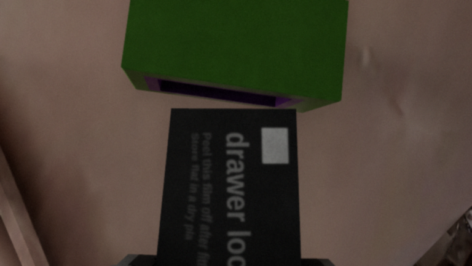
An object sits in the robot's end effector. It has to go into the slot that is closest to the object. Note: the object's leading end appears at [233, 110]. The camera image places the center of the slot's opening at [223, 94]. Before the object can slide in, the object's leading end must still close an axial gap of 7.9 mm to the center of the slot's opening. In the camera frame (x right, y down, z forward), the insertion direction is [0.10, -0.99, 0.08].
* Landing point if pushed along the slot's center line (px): [235, 93]
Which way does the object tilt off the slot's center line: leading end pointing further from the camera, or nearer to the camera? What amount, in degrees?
0°
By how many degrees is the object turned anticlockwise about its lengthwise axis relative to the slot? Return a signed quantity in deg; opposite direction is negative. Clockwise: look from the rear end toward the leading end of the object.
10
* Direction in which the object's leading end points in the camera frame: [0.02, -1.00, 0.09]
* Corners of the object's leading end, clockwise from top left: [171, 105], [296, 108], [287, 115], [178, 112]
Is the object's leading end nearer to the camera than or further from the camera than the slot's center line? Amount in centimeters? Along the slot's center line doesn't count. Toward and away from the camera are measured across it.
Unclear from this view: somewhere between 0.70 cm nearer and 0.30 cm further. A closer look or another angle would help.
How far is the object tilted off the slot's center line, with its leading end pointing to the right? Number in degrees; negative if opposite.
-5
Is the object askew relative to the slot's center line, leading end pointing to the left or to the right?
Left
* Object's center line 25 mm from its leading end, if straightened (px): [227, 164]
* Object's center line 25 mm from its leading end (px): [232, 165]
